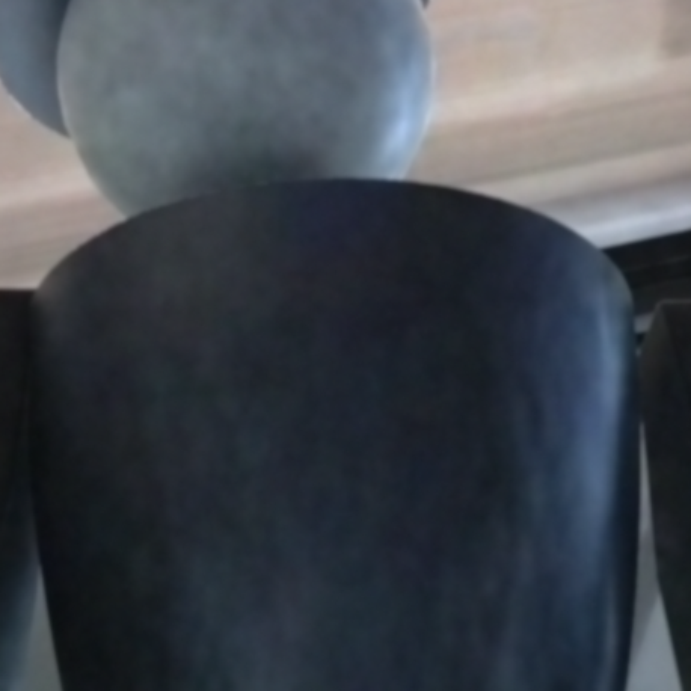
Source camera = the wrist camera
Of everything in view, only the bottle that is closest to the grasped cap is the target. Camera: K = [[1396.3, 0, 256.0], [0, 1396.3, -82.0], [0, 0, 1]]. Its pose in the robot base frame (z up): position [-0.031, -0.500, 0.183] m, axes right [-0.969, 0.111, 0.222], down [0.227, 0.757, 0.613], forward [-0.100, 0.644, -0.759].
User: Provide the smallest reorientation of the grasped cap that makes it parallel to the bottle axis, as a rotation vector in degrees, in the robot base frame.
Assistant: [7, -13, 0]
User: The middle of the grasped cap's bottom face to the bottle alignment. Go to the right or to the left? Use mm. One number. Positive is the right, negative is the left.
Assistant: 0.3
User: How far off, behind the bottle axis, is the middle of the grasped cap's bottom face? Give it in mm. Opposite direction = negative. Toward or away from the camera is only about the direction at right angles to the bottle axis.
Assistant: 0.6
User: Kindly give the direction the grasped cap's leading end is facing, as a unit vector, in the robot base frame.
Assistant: [-0.23, -0.12, -0.97]
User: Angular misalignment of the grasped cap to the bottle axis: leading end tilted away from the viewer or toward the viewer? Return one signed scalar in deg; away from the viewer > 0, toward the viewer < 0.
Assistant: -6
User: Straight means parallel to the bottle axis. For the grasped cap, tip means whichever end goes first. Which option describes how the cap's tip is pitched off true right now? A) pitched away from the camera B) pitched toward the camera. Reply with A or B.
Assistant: B
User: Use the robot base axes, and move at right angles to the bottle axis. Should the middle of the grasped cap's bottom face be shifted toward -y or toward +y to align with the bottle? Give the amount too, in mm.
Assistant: 0.6 mm -y
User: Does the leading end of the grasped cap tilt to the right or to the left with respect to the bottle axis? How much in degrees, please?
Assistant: 14° right
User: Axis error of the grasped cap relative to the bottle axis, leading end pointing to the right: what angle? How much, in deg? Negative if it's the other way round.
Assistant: 14
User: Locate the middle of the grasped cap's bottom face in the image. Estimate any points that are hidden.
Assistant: (327, 338)
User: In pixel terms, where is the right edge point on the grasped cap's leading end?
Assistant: (632, 312)
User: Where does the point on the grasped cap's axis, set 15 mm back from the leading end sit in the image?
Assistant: (335, 545)
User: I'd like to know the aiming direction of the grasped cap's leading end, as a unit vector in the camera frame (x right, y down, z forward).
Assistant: [0.00, -0.73, 0.68]
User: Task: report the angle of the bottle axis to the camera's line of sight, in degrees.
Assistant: 52
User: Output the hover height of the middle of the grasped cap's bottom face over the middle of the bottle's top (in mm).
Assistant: 11.7
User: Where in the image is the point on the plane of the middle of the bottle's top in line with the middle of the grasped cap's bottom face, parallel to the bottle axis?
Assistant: (290, 217)
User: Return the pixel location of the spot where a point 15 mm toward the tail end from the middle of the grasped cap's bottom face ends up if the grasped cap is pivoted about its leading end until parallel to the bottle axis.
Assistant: (385, 526)
